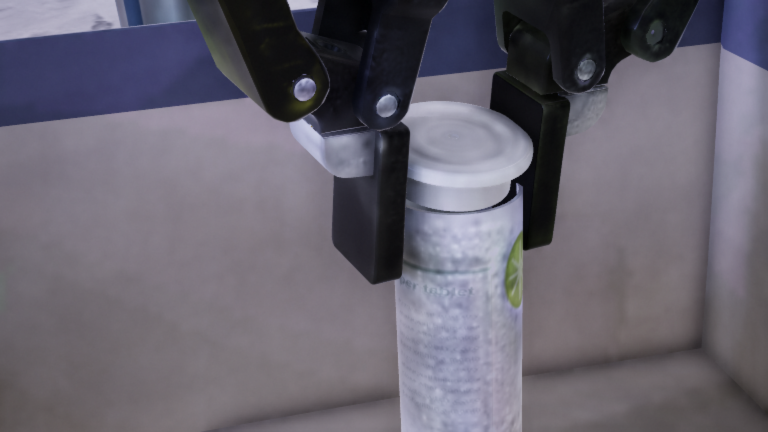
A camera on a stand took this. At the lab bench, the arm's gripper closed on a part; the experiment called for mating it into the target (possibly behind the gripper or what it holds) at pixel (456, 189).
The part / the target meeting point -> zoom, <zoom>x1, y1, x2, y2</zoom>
<zoom>320, 70, 580, 330</zoom>
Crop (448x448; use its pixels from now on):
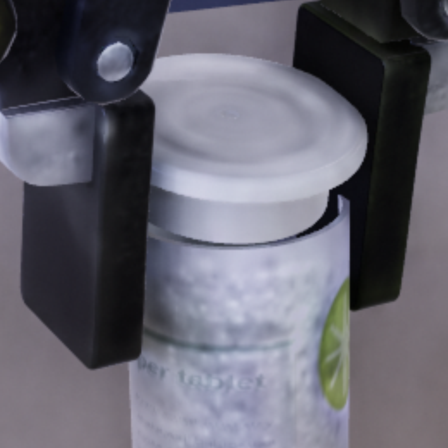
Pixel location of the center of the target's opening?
[235, 205]
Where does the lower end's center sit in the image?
[221, 188]
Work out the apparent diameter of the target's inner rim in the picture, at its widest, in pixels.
213 px
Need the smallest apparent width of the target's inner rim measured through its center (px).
80 px
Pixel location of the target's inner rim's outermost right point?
[343, 202]
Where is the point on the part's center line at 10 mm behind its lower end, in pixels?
[229, 120]
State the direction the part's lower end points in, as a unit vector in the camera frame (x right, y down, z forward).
[-0.07, 0.85, 0.52]
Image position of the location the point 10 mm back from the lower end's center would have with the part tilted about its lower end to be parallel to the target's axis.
[220, 115]
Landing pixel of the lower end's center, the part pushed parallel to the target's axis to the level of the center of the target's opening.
[222, 212]
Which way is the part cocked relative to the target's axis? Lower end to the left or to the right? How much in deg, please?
Left, 7 deg
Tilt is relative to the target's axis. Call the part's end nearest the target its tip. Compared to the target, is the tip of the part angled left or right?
Left.
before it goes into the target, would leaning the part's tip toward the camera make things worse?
no
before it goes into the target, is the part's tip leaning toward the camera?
no
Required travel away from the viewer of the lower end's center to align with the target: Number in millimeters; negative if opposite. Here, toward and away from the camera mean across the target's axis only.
3
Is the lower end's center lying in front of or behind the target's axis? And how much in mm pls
In front, 3 mm
